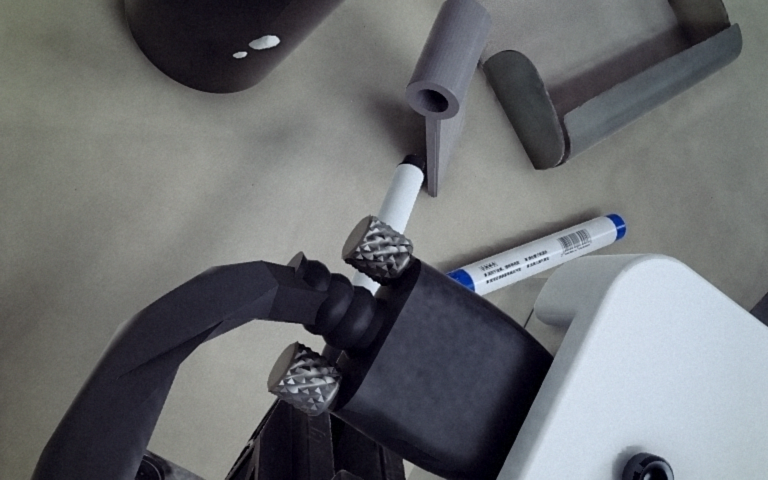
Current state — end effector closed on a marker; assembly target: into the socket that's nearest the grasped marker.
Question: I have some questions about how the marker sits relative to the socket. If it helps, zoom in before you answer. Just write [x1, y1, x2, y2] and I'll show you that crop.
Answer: [340, 20, 560, 240]
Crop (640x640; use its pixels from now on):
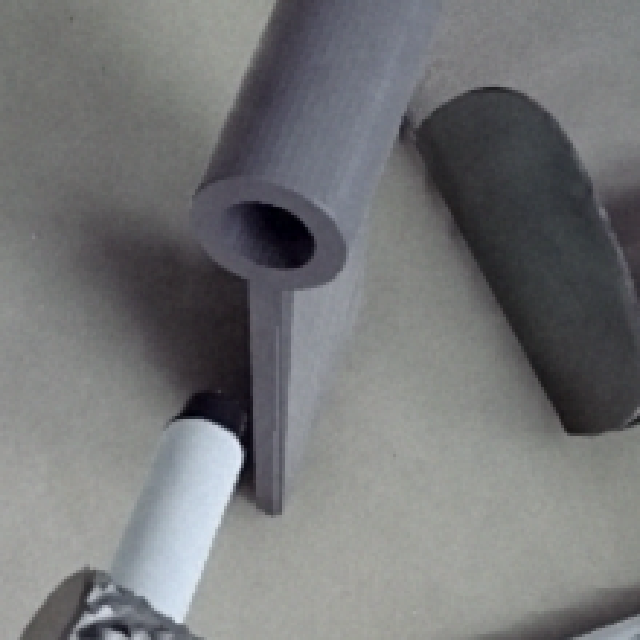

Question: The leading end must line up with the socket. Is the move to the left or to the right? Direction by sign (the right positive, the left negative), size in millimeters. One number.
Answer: -2

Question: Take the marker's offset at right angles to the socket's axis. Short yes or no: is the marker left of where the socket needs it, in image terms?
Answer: No

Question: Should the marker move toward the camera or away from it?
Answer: away

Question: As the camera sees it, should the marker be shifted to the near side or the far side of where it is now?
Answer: the far side

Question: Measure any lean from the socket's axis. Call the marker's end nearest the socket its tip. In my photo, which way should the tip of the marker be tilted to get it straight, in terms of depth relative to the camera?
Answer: Toward the camera

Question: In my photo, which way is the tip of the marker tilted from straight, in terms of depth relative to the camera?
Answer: Away from the camera

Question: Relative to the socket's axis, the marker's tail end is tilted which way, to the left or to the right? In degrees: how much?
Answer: 0 degrees
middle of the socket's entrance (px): [267, 235]
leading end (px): [215, 411]
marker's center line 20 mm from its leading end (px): [163, 547]
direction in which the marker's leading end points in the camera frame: [0.30, -0.77, 0.56]
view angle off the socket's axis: 54 degrees
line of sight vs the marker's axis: 50 degrees
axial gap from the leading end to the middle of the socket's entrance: 30 mm
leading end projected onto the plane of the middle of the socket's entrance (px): [296, 209]
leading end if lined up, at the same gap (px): [187, 435]
